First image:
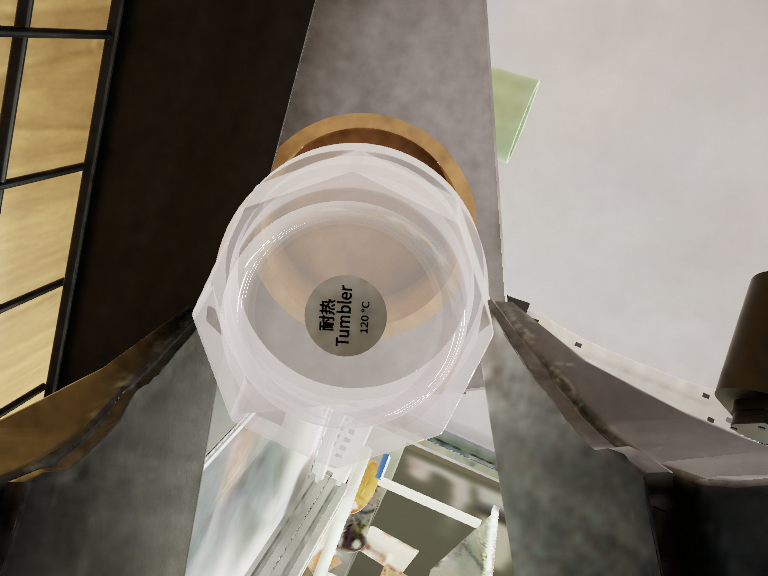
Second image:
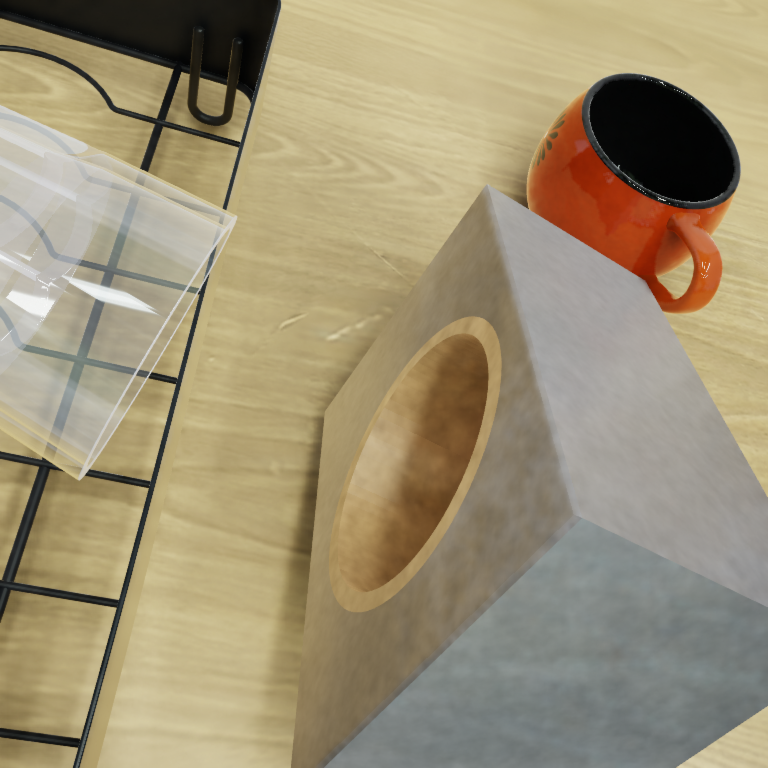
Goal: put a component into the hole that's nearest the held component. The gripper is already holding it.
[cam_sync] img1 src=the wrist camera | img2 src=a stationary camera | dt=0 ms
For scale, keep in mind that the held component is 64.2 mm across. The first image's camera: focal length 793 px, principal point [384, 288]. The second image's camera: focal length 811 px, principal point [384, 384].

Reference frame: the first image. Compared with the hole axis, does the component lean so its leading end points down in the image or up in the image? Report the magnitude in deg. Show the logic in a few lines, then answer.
Leading end at [354, 273]
50 mm back along its center line: [348, 303]
If it were straight, that would be at [347, 333]
The difference has a component of 29.5 px up in the image
At about 5.15 px/mm, that's 29.5 / 5.15 = 5.7 mm
Its tail end leans asin(5.7 / 50) = 7° that way, so its leading end points down in the image
=> down, 7 degrees
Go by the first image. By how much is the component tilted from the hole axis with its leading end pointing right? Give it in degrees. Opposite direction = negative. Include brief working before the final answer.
Leading end at [354, 273]
50 mm back along its center line: [348, 303]
If it were straight, that would be at [347, 333]
The difference has a component of 1.3 px right
At about 5.35 px/mm, that's 1.3 / 5.35 = 0.2 mm
Its tail end leans asin(0.2 / 50) = 0° that way
=> 0
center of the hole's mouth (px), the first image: [362, 230]
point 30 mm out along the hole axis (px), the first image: [360, 248]
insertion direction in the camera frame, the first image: [-0.01, -0.24, 0.97]
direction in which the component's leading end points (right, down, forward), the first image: [-0.01, -0.13, 0.99]
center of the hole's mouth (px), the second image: [406, 457]
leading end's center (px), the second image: [160, 346]
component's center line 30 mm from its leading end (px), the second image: [29, 272]
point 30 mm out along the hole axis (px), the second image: [293, 404]
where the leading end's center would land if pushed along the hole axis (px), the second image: [404, 461]
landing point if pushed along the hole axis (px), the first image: [359, 231]
